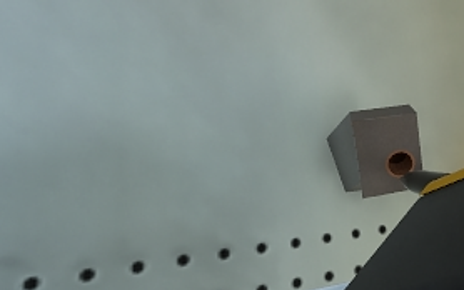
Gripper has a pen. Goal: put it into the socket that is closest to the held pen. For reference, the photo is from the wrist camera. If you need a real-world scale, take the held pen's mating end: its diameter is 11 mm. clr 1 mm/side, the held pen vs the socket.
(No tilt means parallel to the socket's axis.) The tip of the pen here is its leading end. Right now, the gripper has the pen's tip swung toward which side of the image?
Left
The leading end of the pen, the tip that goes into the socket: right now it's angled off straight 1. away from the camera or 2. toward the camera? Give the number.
1
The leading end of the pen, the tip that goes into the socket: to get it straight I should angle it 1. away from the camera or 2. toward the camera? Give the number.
2
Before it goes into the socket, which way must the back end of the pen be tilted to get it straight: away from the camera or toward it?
The back end must be tilted 7° away from the camera.
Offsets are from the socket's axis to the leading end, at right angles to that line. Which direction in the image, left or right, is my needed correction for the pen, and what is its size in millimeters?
Right, 2.2 mm
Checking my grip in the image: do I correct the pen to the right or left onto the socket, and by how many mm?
Right, 2.2 mm
